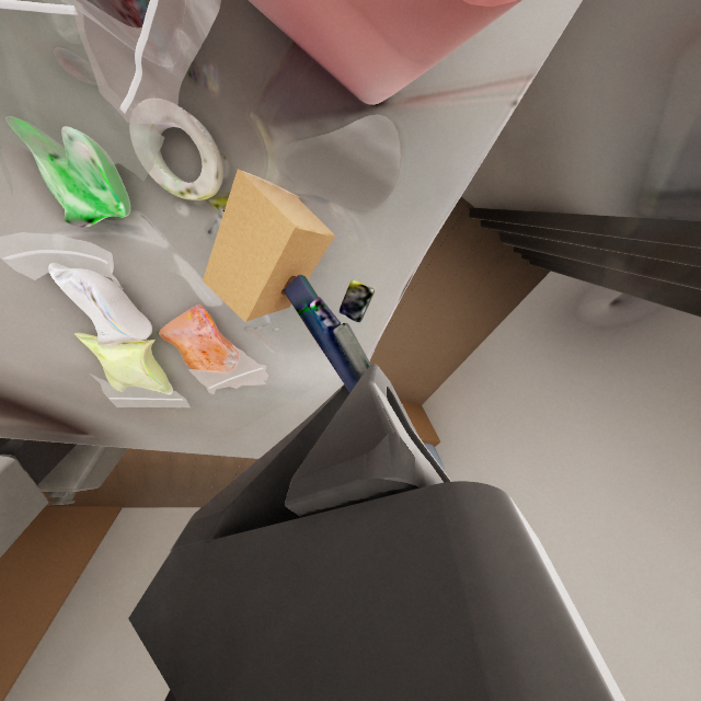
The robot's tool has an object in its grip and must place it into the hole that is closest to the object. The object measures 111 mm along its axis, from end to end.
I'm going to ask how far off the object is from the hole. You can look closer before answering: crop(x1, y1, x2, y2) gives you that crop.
crop(280, 210, 430, 360)
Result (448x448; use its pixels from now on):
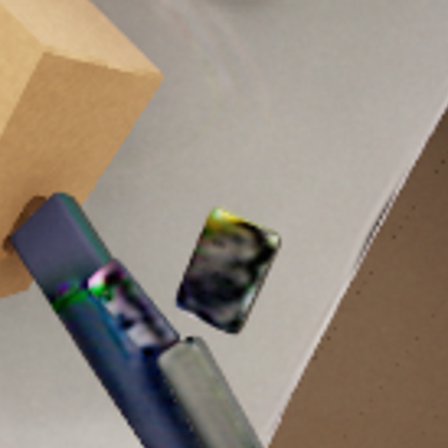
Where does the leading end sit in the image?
[38, 213]
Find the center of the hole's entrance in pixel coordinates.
[21, 227]
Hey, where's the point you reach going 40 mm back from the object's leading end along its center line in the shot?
[157, 403]
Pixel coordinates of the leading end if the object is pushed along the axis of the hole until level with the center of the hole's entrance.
[28, 203]
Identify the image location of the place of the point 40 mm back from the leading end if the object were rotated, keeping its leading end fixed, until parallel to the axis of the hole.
[198, 370]
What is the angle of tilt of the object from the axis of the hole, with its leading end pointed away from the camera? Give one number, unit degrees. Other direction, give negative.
3
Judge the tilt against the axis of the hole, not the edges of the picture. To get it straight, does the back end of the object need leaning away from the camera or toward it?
Away from the camera
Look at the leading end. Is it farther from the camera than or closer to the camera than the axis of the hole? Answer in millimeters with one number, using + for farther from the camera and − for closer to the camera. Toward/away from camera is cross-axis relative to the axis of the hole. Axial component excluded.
-5.1
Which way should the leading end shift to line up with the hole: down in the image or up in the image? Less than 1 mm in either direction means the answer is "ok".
down
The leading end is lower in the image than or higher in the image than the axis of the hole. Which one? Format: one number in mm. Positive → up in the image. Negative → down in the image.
3.9
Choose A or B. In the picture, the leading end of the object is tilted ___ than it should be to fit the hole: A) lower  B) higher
B
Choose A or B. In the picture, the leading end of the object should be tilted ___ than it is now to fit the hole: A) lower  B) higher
A
